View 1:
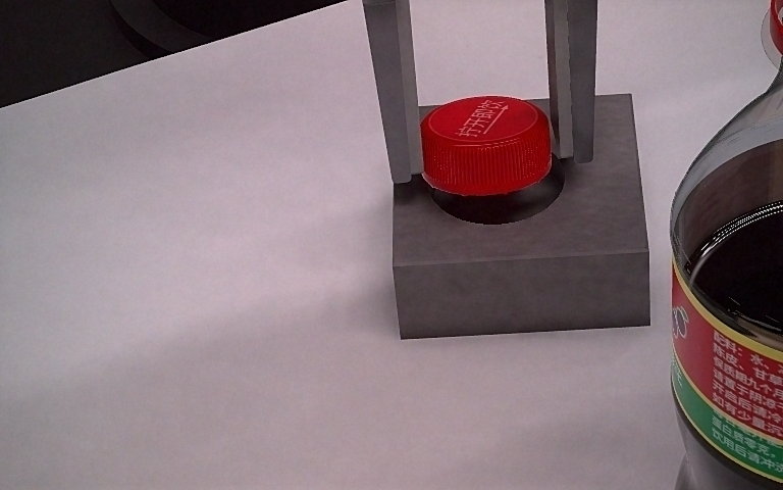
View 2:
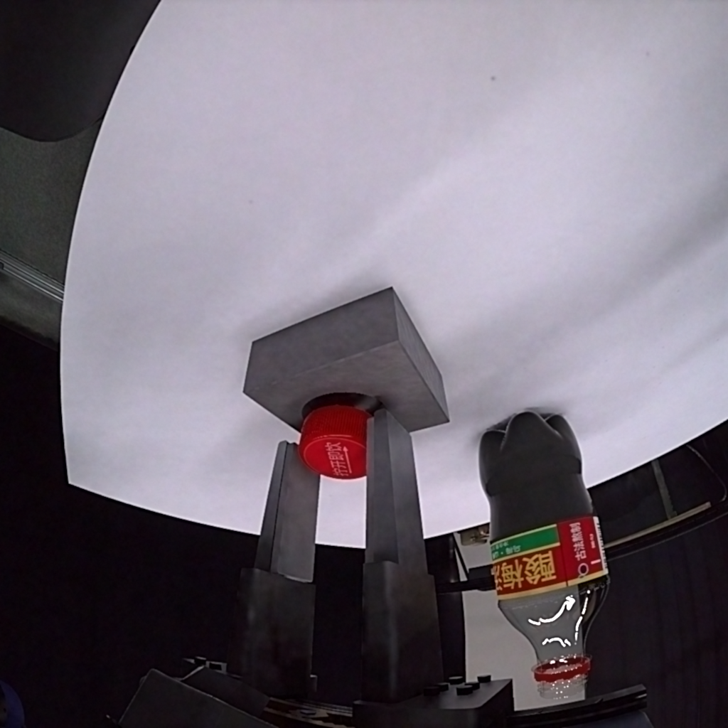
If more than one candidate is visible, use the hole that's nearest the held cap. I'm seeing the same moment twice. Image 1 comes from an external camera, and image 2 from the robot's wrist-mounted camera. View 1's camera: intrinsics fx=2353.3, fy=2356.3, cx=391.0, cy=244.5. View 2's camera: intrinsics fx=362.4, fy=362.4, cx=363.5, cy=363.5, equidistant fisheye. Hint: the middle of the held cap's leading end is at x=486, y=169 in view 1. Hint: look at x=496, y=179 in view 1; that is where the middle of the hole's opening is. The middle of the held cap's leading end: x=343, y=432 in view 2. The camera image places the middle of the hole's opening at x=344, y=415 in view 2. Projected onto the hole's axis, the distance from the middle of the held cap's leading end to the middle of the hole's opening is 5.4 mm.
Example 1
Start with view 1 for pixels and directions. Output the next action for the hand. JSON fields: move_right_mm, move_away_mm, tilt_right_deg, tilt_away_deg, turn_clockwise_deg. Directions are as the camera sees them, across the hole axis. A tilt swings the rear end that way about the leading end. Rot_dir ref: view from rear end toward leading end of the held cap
{"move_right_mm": 2.0, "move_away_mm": 2.6, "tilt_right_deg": 0, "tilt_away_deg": -15, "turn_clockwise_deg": 0}
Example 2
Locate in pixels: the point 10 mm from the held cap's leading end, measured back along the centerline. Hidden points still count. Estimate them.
x=483, y=129
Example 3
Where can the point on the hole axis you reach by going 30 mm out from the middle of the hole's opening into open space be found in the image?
x=489, y=76
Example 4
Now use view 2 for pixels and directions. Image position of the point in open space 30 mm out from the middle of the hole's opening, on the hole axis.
x=345, y=493
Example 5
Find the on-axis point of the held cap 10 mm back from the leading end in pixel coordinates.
x=339, y=453
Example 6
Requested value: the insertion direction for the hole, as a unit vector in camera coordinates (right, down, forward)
[-0.03, -0.80, 0.60]
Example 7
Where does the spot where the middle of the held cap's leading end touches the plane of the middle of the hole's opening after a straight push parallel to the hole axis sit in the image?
x=343, y=419
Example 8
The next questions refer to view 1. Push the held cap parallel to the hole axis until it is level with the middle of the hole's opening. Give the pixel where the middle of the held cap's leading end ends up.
x=487, y=187
